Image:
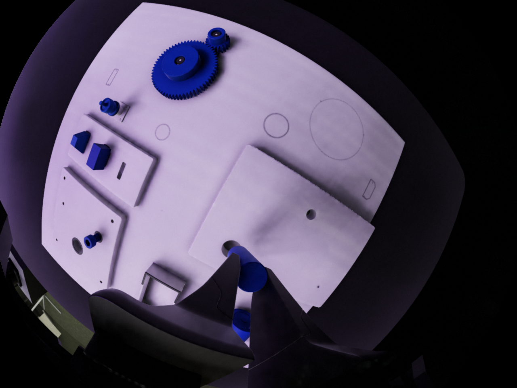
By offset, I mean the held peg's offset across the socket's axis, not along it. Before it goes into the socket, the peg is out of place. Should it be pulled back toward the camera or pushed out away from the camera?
Pushed out

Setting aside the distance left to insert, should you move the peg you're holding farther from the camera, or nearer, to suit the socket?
Farther

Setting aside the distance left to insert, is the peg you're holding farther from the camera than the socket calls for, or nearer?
Nearer

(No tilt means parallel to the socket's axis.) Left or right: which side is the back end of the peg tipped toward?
Right

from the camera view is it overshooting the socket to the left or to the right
to the right

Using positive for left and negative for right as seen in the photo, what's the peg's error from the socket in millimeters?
-5.4 mm

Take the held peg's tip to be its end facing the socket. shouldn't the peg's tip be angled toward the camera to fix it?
yes

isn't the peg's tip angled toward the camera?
no
